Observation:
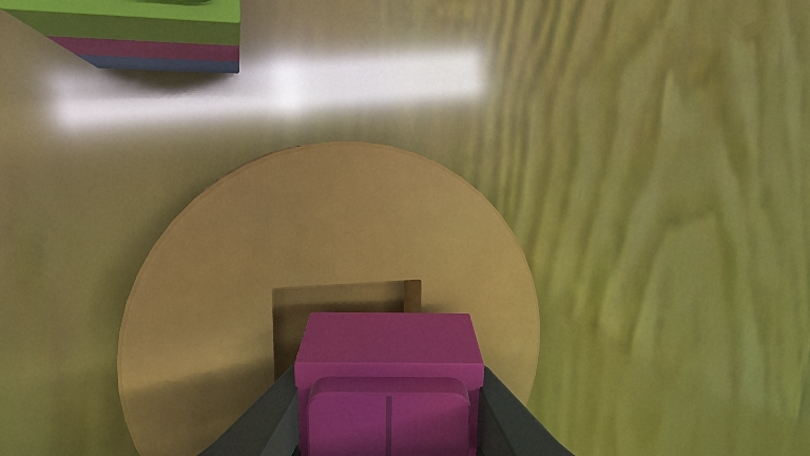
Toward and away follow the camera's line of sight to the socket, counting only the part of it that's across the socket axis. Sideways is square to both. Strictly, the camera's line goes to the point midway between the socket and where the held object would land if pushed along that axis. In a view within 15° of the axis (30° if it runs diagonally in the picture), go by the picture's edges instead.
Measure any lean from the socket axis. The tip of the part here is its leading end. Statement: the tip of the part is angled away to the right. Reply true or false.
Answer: true
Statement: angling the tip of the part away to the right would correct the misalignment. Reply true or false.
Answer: false
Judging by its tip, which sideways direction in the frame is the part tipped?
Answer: Right
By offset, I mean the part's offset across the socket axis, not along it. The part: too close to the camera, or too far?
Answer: Too far
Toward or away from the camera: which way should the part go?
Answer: Toward the camera
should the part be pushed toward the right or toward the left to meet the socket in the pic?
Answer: toward the left
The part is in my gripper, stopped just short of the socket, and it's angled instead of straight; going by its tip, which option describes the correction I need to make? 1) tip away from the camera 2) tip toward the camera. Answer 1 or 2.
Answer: 1
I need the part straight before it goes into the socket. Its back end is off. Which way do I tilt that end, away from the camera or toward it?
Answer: Toward the camera.
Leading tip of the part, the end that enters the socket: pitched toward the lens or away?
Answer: Toward the lens
